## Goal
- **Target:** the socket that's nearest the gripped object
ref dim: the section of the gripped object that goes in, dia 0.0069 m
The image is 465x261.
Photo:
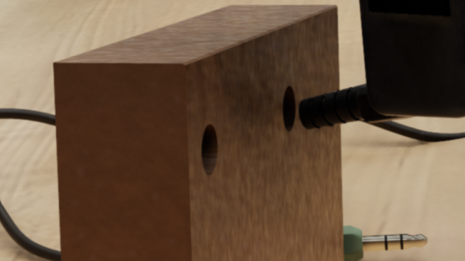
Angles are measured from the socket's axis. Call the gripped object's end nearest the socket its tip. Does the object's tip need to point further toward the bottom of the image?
No
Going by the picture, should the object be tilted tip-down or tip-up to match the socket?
tip-up
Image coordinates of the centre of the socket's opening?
(289, 108)
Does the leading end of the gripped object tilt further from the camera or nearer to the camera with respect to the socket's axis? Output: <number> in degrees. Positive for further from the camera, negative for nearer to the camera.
14
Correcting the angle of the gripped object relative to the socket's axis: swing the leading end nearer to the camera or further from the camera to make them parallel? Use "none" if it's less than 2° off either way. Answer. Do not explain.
nearer
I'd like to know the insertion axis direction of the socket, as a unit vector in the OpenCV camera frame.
[-0.94, -0.01, 0.34]
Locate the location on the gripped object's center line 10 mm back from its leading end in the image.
(348, 105)
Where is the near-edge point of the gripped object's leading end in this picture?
(297, 115)
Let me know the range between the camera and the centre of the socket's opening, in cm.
44.2 cm
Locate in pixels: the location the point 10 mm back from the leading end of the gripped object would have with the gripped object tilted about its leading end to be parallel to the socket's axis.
(353, 115)
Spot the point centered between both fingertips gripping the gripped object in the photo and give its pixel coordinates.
(448, 99)
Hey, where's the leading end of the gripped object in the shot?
(305, 115)
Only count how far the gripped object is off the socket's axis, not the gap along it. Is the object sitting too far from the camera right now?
Yes
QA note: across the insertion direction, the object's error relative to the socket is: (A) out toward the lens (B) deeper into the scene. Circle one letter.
B
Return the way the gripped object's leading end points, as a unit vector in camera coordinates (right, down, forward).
[-0.81, 0.21, 0.55]
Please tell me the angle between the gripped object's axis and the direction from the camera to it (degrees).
61
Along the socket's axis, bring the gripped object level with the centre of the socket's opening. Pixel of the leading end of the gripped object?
(292, 114)
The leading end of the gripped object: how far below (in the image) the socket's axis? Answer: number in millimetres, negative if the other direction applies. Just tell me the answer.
1.2
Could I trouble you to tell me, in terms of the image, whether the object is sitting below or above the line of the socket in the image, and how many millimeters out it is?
Below, 1.2 mm
